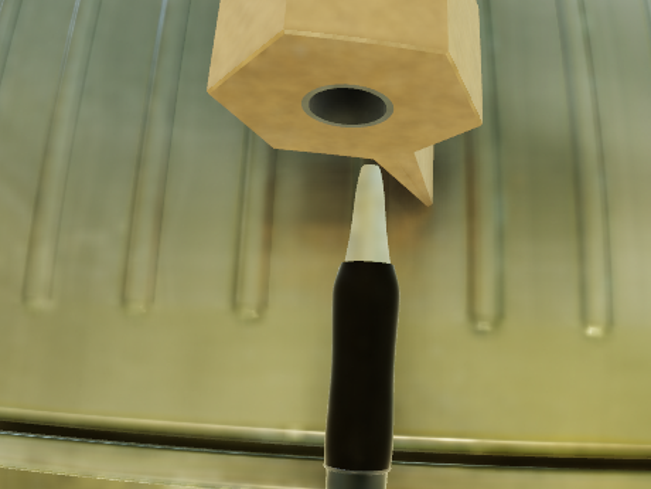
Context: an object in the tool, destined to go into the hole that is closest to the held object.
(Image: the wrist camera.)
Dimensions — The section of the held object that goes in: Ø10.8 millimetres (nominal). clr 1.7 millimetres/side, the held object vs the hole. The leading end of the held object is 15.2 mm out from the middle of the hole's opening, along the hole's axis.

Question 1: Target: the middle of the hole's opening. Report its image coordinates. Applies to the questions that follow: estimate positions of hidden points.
[347, 107]
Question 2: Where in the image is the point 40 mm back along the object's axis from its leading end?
[360, 414]
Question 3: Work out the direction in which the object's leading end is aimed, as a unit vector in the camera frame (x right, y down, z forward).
[0.05, -1.00, -0.02]
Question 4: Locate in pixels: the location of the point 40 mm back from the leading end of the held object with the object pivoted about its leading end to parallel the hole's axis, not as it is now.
[355, 415]
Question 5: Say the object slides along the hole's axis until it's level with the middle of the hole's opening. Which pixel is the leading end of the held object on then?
[374, 85]
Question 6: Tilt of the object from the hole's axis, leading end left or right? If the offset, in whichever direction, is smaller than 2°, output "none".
none
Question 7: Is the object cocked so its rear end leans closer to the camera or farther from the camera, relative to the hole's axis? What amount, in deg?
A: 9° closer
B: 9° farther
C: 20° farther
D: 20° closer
B
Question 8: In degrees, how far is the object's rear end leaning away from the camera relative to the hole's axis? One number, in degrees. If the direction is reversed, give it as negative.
9
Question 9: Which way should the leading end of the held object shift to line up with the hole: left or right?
left
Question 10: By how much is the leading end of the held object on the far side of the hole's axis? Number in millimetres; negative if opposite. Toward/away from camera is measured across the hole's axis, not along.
-8.5
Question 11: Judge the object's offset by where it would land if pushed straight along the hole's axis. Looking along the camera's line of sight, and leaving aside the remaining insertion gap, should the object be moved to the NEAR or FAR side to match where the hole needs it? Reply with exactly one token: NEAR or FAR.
FAR
